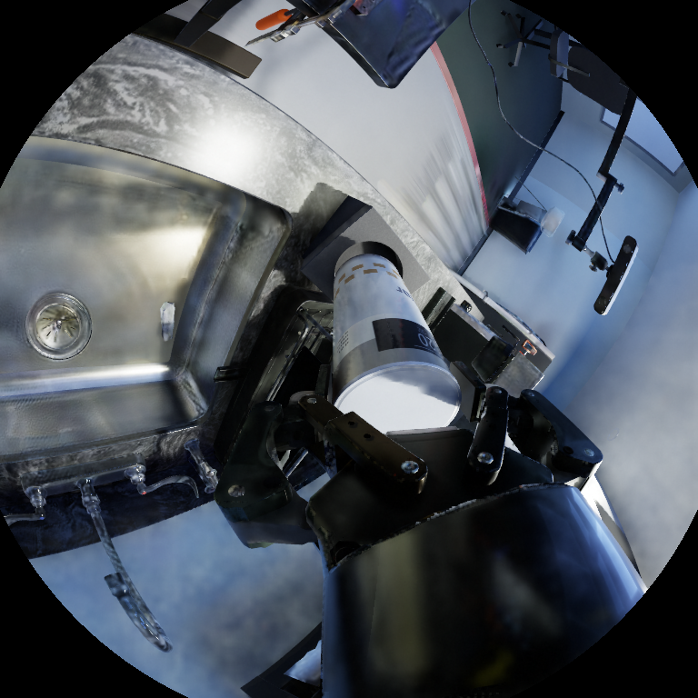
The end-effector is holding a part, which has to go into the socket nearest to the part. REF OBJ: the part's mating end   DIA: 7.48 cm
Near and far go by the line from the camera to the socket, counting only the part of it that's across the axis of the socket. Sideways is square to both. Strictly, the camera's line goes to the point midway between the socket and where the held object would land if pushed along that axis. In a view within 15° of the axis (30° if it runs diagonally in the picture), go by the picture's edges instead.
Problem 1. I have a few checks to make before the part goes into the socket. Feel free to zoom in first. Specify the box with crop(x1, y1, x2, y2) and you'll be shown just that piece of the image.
crop(220, 170, 530, 480)
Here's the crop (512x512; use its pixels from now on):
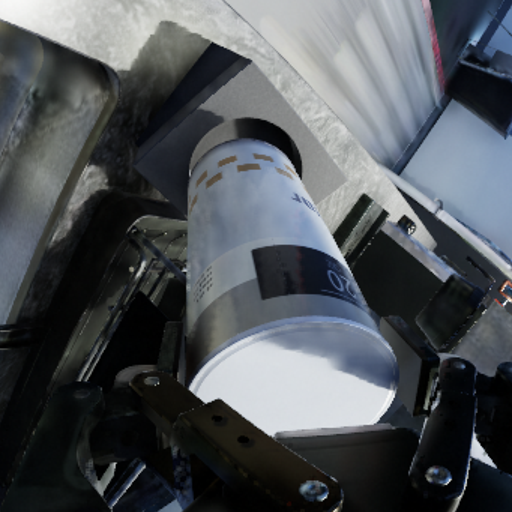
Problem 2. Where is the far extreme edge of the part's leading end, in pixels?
[259, 236]
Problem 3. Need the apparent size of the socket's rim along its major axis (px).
114 px
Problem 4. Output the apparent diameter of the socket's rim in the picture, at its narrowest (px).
106 px
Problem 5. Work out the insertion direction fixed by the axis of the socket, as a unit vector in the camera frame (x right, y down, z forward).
[-0.05, -0.56, 0.83]
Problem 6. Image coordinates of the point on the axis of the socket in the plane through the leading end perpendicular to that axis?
[249, 181]
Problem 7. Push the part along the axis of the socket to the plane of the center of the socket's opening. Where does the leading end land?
[240, 183]
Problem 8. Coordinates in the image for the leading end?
[243, 191]
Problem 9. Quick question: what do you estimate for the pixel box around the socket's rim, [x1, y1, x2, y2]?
[189, 117, 302, 225]
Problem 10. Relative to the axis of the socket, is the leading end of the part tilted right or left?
Right
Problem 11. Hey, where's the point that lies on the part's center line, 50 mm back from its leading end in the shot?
[252, 226]
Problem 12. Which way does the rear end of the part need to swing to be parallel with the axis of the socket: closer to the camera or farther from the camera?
Closer
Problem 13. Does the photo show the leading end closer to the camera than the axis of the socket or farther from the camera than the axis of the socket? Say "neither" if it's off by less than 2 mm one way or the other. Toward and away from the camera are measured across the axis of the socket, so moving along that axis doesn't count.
Farther
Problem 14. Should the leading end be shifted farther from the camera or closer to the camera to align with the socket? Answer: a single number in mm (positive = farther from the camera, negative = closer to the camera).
-5
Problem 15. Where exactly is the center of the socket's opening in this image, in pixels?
[246, 173]
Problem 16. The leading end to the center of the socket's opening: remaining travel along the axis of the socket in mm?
Hard to tell at this size: probably 1 to 33 mm. A closer look would settle it.
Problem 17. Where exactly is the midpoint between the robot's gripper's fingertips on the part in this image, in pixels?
[281, 336]
